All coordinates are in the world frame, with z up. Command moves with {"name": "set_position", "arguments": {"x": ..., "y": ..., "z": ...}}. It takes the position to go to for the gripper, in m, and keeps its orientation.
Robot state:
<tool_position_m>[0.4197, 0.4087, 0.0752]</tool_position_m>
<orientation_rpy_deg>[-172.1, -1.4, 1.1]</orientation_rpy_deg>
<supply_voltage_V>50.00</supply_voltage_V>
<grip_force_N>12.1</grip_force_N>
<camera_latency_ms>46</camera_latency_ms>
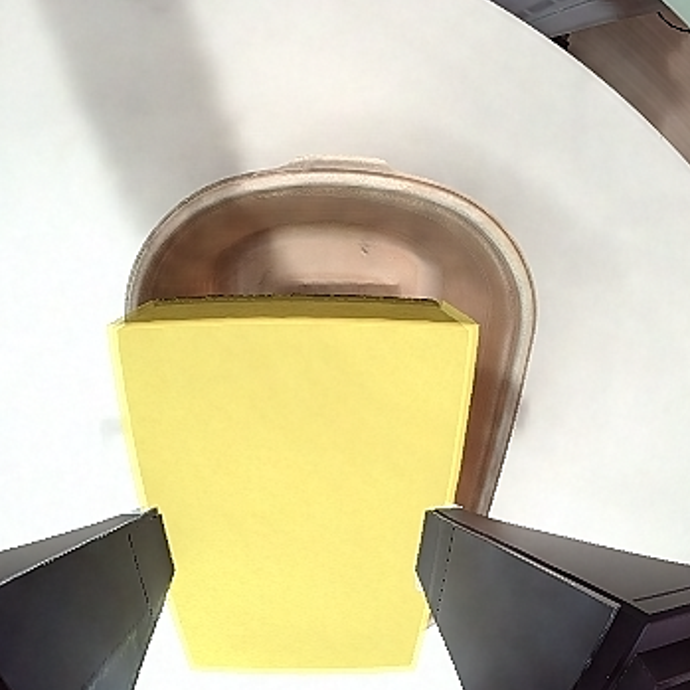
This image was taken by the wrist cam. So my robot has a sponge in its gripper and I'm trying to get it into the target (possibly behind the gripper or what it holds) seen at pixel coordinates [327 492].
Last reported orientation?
[-172.1, -1.4, 1.1]

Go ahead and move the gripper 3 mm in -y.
{"name": "set_position", "arguments": {"x": 0.4197, "y": 0.4057, "z": 0.0752}}
